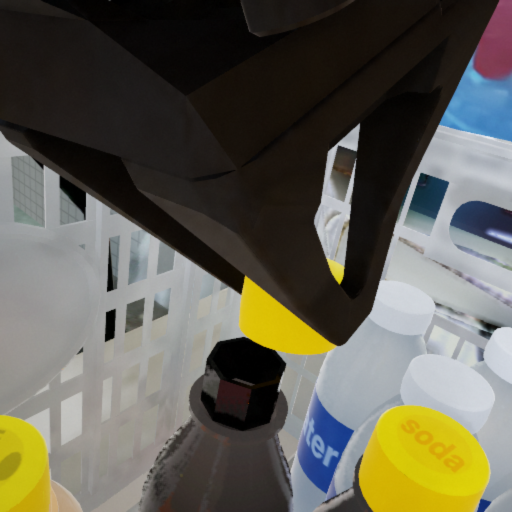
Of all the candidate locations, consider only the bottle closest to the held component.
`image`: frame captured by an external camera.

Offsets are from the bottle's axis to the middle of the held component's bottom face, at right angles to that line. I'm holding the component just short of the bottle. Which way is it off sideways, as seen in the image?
Right.
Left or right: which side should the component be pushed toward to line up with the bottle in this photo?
left
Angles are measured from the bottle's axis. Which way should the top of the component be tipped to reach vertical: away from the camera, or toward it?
toward
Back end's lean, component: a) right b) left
b
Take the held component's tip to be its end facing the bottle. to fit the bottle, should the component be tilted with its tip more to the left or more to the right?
left
